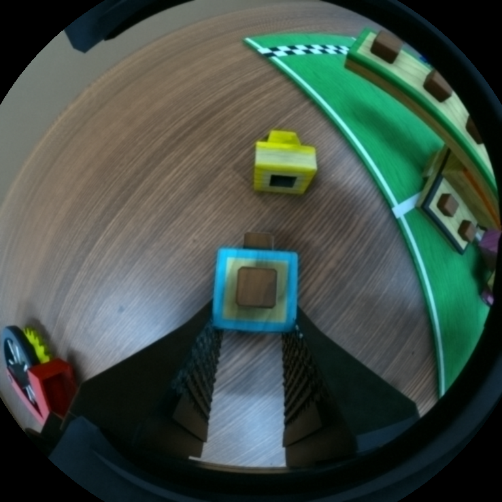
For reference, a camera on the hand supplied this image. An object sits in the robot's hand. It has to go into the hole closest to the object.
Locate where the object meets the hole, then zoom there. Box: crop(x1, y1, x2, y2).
crop(150, 140, 380, 370)
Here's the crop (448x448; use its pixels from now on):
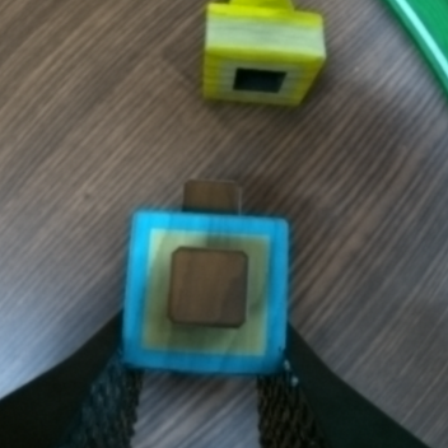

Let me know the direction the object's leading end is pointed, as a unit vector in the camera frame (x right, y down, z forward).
[0.06, -0.96, 0.28]

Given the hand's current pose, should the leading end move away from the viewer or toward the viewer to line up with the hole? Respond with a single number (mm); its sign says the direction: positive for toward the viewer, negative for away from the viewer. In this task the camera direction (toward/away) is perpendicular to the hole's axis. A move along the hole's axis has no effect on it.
-7.2

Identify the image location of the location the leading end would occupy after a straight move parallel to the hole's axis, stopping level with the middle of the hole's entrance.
(217, 68)

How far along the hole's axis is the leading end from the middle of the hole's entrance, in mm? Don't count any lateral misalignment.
33.4 mm

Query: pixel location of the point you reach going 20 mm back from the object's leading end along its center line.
(207, 268)

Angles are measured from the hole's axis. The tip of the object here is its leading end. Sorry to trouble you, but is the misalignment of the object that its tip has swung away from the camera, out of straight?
Yes

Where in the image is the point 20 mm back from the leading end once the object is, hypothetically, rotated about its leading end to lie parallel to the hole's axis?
(207, 269)

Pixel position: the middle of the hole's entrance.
(258, 81)

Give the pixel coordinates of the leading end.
(211, 187)
